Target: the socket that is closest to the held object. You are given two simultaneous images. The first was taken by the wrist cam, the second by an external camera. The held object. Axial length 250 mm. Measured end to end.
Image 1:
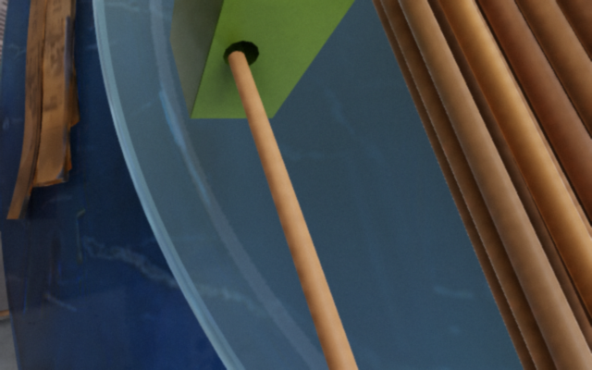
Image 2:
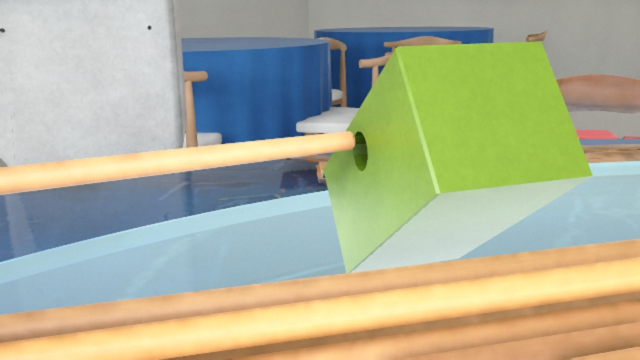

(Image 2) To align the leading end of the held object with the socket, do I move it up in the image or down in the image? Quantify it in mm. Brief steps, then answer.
Leading end at [353, 140], socket at [360, 151]
Gap along the axis ≈ 1.9 mm
Pushed straight in, it lands at [359, 139]
Its miss has a component of 11.7 px up in the image
Scale that way ≈ 3.59 px/mm
Offset = 11.7 / 3.59 = 3.3 mm
Answer: Down, 3.3 mm

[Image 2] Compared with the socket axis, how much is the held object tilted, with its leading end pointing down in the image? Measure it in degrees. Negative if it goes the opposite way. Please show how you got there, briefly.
Leading end at [353, 140]
50 mm back along its center line: [169, 161]
If it were straight, that would be at [168, 155]
The difference has a component of 6.2 px down in the image
At about 3.95 px/mm, that's 6.2 / 3.95 = 1.6 mm
Its back end leans asin(1.6 / 50) = 2° that way, so its leading end points up in the image
Answer: -2

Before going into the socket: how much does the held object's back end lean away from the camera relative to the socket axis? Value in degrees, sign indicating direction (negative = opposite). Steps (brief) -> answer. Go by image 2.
If it were straight, the held object would be seen about 70° from end-on
It's seen about 70° from end-on
Its back end leans 70 - 70 = 0°
Answer: 0
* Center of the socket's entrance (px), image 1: [241, 55]
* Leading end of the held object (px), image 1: [235, 55]
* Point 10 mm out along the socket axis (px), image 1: [250, 82]
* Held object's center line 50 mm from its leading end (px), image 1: [289, 213]
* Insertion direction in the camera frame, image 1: [-0.31, -0.92, 0.25]
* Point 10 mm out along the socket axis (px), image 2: [326, 154]
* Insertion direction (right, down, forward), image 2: [0.95, -0.10, 0.29]
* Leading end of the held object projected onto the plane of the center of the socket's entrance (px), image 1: [234, 50]
